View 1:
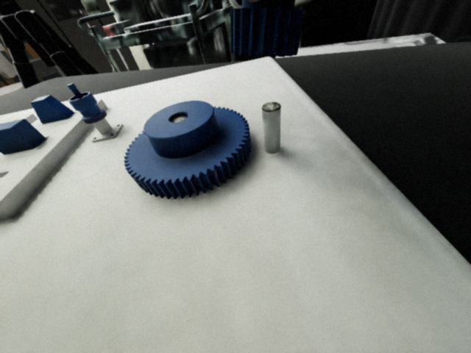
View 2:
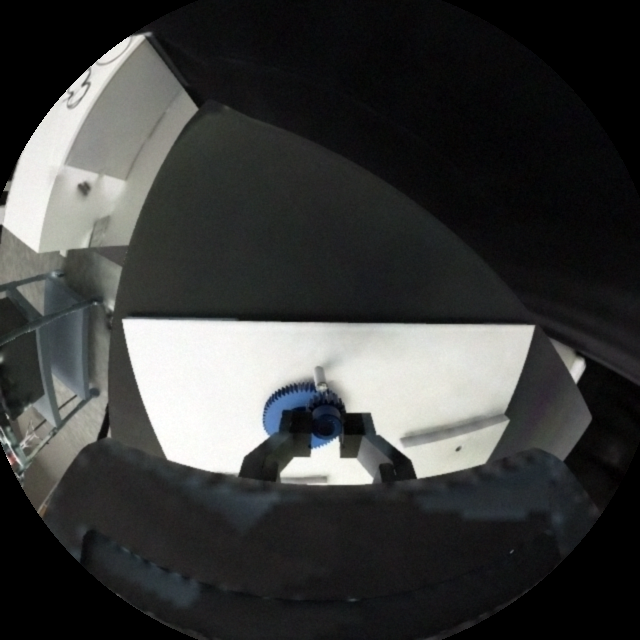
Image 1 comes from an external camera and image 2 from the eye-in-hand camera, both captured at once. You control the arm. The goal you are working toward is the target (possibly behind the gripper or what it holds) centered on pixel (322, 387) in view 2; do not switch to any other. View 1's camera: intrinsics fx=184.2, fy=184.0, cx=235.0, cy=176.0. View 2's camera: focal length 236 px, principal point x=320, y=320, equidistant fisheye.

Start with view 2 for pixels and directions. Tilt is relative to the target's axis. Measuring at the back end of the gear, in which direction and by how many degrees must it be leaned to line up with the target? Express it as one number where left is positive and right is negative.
-3°
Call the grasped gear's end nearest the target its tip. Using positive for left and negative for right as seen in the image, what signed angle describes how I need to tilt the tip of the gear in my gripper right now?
3°
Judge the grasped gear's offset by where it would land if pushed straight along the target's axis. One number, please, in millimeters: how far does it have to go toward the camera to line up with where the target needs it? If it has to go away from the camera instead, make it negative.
+2 mm
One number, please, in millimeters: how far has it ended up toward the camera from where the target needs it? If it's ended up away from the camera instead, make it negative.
-2 mm
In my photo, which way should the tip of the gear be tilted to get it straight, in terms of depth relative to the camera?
Toward the camera
